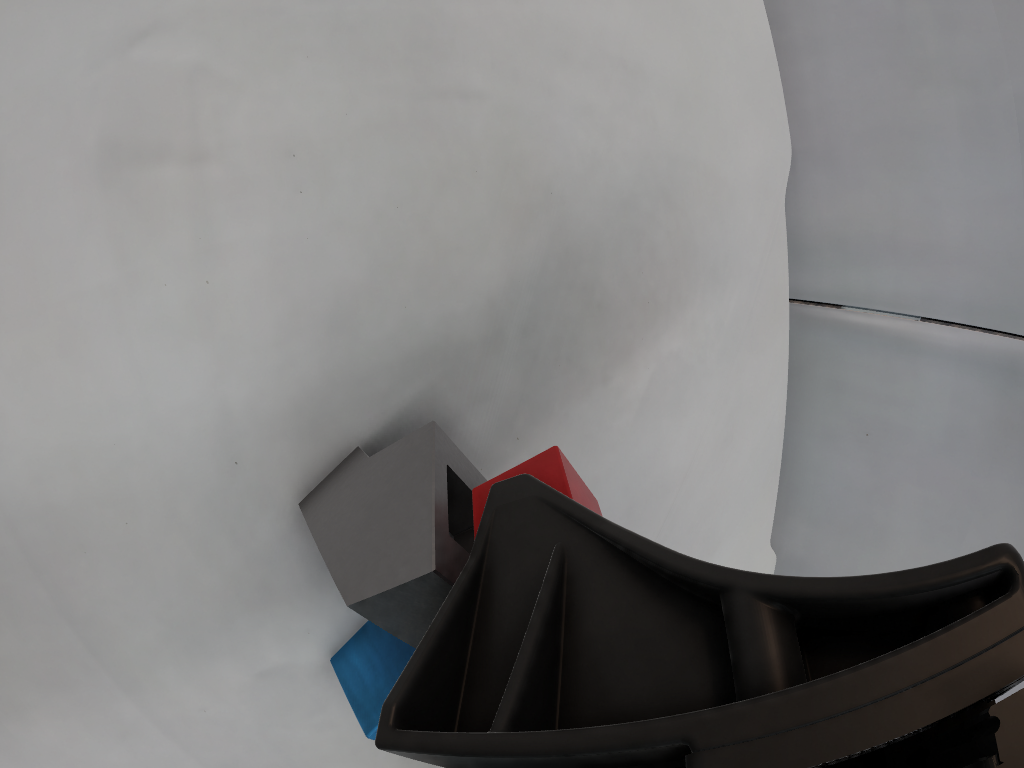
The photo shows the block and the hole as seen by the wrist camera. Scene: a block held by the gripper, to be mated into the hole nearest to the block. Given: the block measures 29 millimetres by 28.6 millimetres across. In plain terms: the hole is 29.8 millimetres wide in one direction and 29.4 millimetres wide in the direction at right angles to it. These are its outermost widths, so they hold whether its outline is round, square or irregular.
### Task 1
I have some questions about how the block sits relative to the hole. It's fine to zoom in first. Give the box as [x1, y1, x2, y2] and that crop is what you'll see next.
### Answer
[390, 420, 710, 740]
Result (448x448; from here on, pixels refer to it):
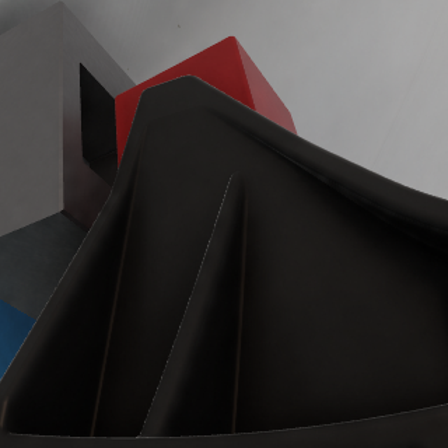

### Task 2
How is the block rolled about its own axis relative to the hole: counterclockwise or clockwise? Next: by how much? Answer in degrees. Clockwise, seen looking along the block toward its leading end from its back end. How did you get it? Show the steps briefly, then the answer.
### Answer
Across its leading end, its midline runs from (148, 132) to (159, 234)
Matched to the hole, that would run from (147, 131) to (160, 235)
So it's rolled about 2° clockwise
Final answer: Clockwise, 2°

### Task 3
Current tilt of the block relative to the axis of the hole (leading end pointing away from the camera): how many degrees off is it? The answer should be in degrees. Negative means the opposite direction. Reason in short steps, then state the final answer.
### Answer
If it were straight, the block would be seen about 70° from end-on
It's seen about 68° from end-on
Its back end leans 70 - 68 = 2° closer to the camera, so its leading end points farther from the camera
Final answer: 2

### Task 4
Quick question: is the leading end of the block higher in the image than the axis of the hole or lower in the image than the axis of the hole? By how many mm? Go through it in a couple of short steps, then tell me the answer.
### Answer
Leading end at (153, 180), hole at (119, 146)
Gap along the axis ≈ 4.4 mm
Pushed straight in, it lands at (136, 188)
Its miss has a component of 45.2 px down in the image
Scale that way ≈ 4.58 px/mm
Offset = 45.2 / 4.58 = 9.9 mm
Final answer: Lower, 9.9 mm

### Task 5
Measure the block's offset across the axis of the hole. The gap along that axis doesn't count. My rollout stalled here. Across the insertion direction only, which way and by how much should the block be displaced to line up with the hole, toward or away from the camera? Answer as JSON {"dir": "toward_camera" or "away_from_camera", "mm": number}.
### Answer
{"dir": "away_from_camera", "mm": 2.0}

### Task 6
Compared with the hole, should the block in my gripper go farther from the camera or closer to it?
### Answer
It should go farther from the camera.

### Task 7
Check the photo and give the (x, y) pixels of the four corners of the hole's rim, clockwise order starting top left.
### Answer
(79, 61), (148, 133), (161, 230), (82, 161)
